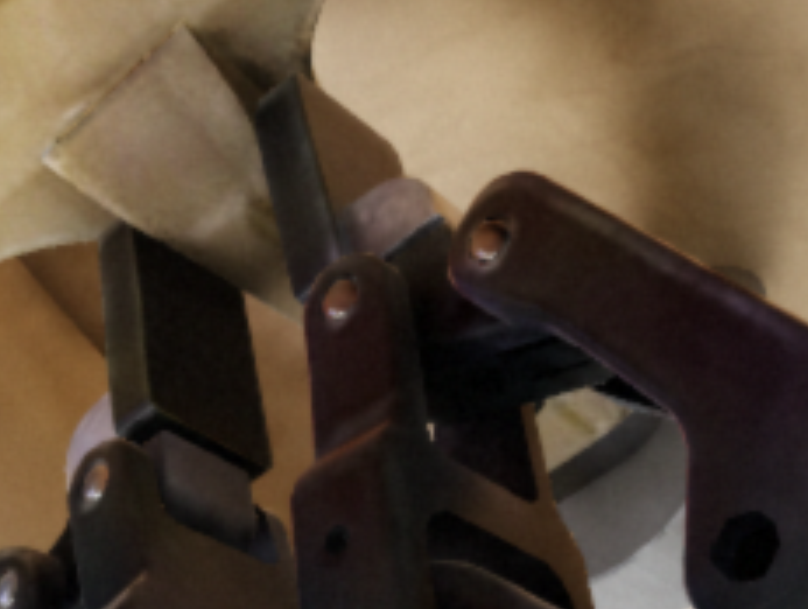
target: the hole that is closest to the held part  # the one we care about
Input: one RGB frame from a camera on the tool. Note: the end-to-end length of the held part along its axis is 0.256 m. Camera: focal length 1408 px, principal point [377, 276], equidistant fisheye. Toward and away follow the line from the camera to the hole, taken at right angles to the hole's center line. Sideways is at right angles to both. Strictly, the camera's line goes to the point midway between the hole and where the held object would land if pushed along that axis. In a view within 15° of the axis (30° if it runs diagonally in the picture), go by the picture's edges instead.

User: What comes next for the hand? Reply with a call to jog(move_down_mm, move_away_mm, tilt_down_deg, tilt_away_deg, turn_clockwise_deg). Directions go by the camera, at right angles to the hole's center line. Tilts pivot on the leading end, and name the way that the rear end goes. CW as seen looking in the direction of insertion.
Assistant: jog(2.0, 1.6, 1, -1, 0)
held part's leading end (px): [566, 401]
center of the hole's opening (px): [570, 418]
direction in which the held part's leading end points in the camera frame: [0.65, 0.48, 0.60]
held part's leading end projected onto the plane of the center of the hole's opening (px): [582, 413]
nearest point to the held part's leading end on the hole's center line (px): [554, 407]
